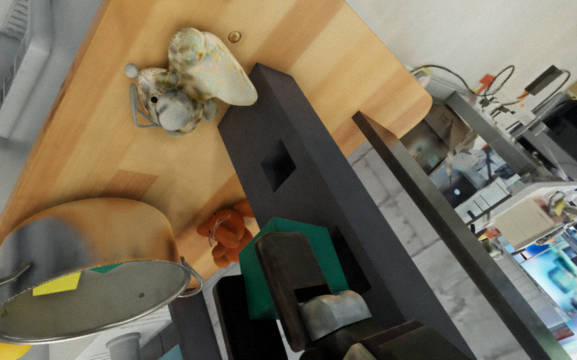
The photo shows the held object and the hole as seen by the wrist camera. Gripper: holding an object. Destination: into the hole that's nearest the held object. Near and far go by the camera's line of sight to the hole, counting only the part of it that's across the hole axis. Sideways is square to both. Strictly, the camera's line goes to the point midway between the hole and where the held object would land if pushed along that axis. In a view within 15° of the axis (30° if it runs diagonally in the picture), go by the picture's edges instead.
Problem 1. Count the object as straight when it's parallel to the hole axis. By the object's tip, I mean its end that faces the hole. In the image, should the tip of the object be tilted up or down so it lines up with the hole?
up

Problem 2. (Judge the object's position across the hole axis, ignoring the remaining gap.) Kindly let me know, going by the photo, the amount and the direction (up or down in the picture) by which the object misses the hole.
Up, 0.7 mm

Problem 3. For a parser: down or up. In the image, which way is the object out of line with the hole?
up

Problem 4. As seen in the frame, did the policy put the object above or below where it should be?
Above

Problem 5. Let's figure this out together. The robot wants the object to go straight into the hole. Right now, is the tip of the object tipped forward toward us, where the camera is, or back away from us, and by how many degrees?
Forward toward us, 3 degrees.

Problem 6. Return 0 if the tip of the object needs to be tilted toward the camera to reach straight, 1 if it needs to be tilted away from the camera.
1
